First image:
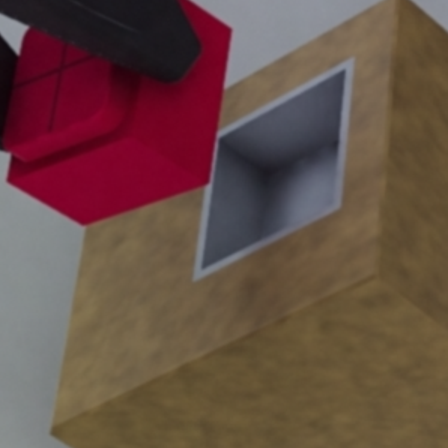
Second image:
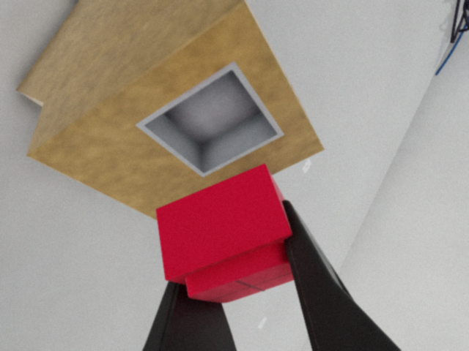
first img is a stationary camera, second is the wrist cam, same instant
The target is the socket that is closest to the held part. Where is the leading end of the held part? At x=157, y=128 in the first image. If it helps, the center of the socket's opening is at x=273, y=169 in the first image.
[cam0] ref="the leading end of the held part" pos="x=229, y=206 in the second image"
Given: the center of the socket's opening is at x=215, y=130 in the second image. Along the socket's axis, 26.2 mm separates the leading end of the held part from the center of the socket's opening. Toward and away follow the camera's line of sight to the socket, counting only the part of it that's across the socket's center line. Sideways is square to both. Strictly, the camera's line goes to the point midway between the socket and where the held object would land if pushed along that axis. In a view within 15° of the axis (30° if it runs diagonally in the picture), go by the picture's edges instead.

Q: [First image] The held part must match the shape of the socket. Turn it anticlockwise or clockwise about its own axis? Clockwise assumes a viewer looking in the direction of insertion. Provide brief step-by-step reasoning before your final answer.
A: Across its leading end, its midline runs from x=145, y=206 to x=169, y=53
Matched to the socket, that would run from x=155, y=202 to x=159, y=57
So it's rolled about 9° clockwise
Final answer: Anticlockwise
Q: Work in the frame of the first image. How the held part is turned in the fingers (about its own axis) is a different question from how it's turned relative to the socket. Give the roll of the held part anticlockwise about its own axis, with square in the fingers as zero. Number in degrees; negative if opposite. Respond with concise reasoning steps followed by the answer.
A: Across its leading end, its midline runs from x=145, y=206 to x=169, y=53
Square in the fingers, that would run from x=155, y=201 to x=159, y=58
So it's rolled about 10° clockwise
Final answer: -10
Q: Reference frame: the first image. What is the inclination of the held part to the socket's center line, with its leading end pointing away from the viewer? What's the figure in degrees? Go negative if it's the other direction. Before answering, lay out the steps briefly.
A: If it were straight, the held part would be seen about 61° from end-on
It's seen about 55° from end-on
Its back end leans 61 - 55 = 6° toward the viewer, so its leading end points away from the viewer
Final answer: 6
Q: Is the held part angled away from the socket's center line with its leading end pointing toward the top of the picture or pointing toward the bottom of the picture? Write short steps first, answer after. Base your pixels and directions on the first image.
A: Leading end at x=157, y=128
20 mm back along its center line: x=77, y=78
If it were straight, that would be at x=77, y=68
The difference has a component of 8.0 px toward the bottom of the picture
At about 5.73 px/mm, that's 8.0 / 5.73 = 1.4 mm
Its back end leans asin(1.4 / 20) = 4° that way, so its leading end points toward the top of the picture
Final answer: Up
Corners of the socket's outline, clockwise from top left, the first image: x=218, y=137, x=346, y=68, x=333, y=203, x=200, y=270
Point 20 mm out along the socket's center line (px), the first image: x=198, y=112
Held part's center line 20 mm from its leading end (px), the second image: x=247, y=271
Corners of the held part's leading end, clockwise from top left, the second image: x=155, y=208, x=264, y=162, x=288, y=205, x=204, y=237
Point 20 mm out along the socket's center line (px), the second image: x=224, y=176
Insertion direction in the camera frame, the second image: [-0.17, -0.78, 0.60]
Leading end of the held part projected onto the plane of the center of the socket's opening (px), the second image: x=217, y=145
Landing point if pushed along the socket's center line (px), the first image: x=256, y=203
